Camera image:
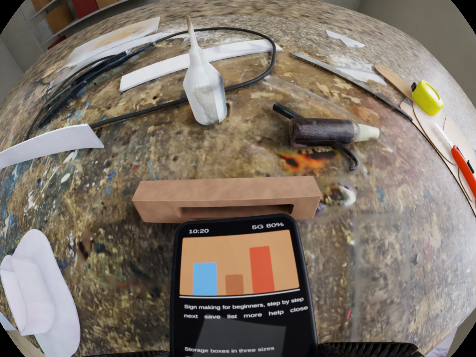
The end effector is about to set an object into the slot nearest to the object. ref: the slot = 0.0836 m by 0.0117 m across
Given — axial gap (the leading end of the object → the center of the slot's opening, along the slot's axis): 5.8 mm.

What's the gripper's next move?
Swing the object's rear end 10° closer to the camera, pivoting on its leading end. Turn it 4° clockwise, as seen from its rear end. Move the object 1.6 mm closer to the camera. Then slide it straight in.
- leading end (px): (234, 219)
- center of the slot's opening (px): (234, 211)
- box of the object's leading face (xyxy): [184, 212, 287, 225]
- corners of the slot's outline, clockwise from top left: (174, 207), (294, 203), (291, 214), (178, 217)
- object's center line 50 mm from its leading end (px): (239, 294)
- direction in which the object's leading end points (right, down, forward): [-0.05, -0.77, 0.64]
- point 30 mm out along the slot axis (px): (235, 249)
